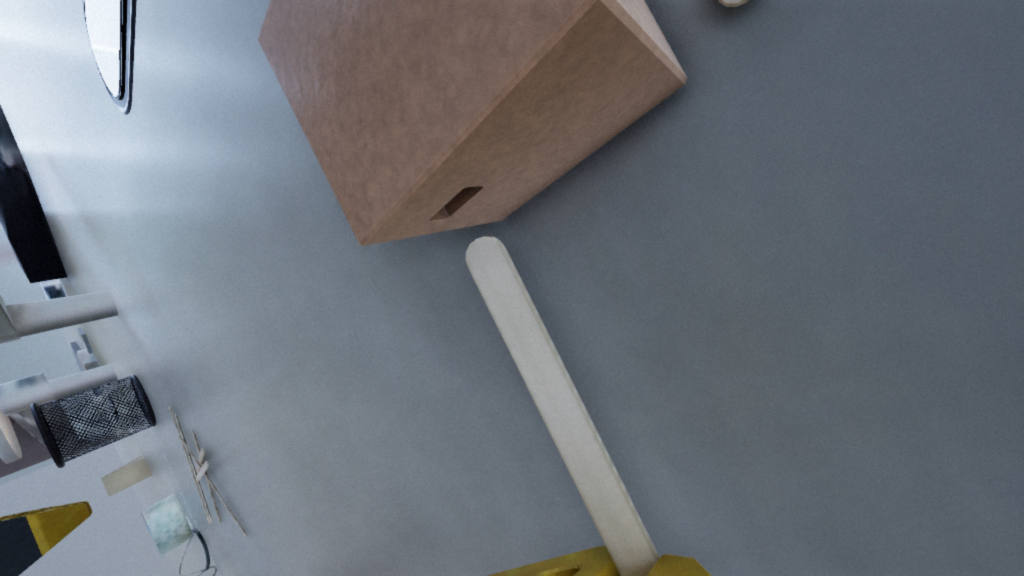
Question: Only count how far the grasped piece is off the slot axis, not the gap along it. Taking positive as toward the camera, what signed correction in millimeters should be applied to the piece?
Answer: -3.6 mm
